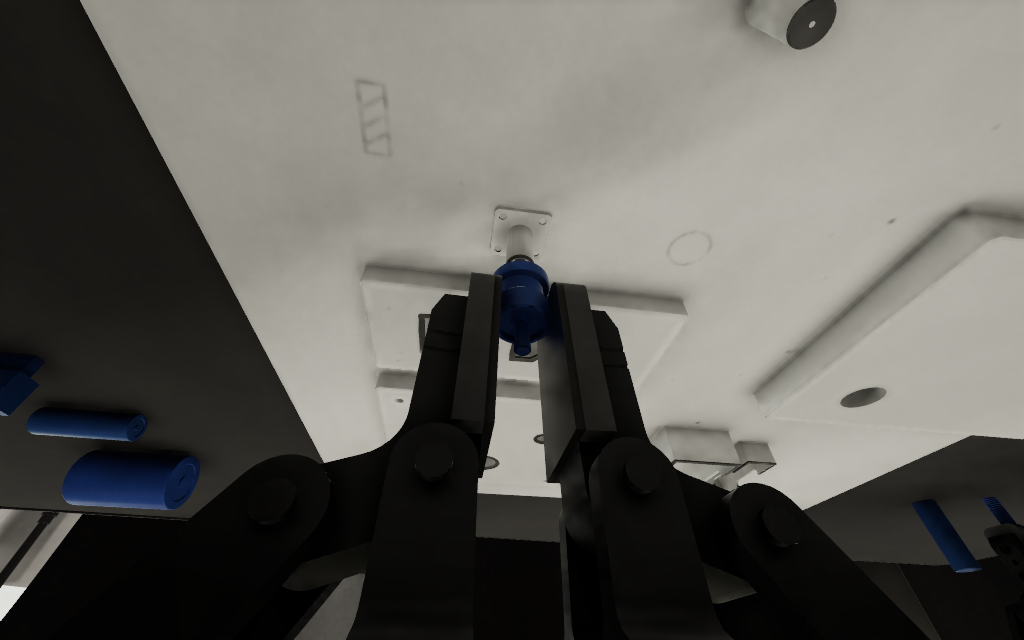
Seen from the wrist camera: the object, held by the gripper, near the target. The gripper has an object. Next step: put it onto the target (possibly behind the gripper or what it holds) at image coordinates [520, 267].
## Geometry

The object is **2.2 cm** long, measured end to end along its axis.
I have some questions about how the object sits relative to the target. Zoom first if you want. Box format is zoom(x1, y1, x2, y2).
zoom(420, 190, 620, 390)
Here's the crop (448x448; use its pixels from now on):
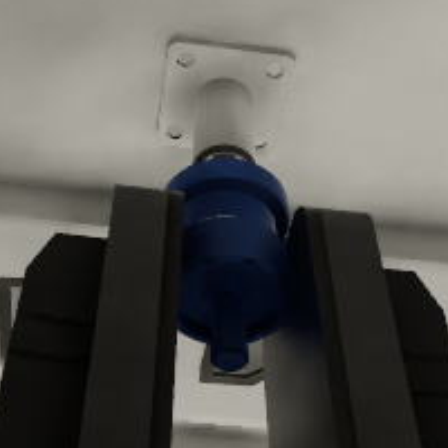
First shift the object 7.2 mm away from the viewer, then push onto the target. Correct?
Yes. It's already straight, so go ahead.
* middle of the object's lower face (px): (224, 206)
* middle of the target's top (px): (224, 172)
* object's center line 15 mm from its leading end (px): (225, 304)
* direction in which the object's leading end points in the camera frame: [0.00, -0.72, 0.69]
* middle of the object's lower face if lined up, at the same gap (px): (225, 252)
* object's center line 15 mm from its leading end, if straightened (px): (225, 306)
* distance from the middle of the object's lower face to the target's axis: 7.2 mm
